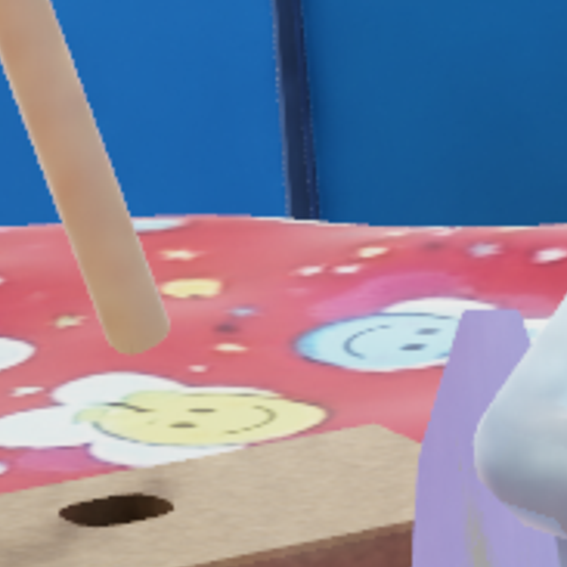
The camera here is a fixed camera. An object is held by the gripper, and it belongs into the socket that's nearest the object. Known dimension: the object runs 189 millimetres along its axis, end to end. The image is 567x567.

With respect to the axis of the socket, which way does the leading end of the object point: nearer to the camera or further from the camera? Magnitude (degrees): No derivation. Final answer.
18° further

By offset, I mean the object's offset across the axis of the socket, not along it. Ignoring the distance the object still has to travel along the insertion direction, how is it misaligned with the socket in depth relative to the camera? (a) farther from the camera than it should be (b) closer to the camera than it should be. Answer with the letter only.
a

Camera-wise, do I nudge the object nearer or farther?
nearer

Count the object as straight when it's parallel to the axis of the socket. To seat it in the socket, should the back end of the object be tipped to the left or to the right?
right

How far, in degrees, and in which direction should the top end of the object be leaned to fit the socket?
14° to the right
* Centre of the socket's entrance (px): (116, 510)
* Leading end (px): (141, 339)
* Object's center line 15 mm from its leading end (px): (79, 173)
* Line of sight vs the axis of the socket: 75°
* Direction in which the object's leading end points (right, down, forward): [0.28, 0.87, 0.41]
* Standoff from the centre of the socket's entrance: 11.4 mm
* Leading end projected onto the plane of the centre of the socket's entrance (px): (152, 485)
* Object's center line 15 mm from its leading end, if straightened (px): (126, 145)
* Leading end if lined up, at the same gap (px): (104, 360)
